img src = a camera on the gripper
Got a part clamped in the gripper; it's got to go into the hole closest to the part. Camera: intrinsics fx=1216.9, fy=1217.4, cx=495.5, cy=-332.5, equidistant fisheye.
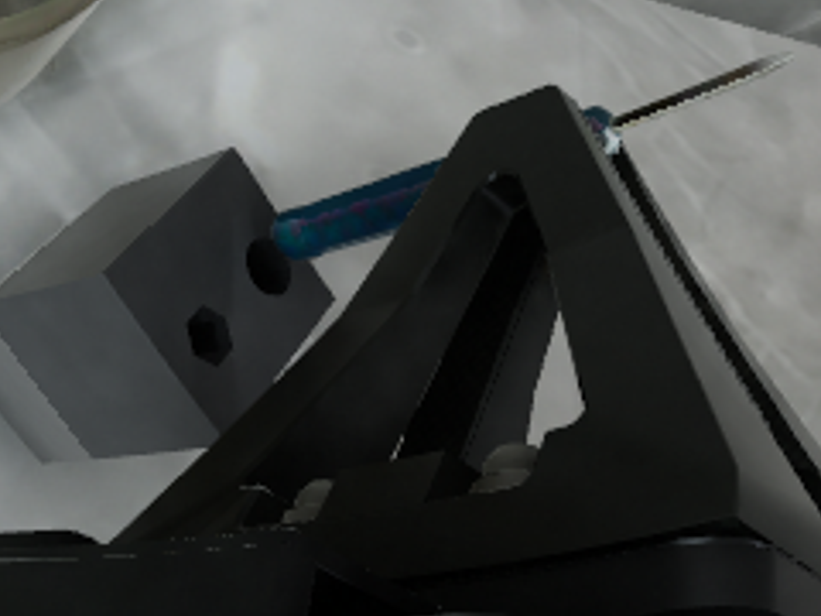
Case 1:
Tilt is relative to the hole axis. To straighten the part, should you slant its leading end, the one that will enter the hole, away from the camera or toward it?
away

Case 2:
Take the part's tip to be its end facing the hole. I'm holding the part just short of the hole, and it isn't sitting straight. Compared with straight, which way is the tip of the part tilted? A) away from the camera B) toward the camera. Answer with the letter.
B

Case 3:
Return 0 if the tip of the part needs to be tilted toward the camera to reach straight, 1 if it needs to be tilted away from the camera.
1

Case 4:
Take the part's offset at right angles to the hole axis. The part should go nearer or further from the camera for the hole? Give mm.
Nearer, 3 mm.

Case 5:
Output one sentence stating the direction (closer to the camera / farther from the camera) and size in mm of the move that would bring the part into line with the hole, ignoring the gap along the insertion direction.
Move it 3 mm closer to the camera.

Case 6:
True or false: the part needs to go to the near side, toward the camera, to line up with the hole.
True

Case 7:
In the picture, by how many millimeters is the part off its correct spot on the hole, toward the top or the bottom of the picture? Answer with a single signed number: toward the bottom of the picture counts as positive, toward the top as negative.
-4 mm
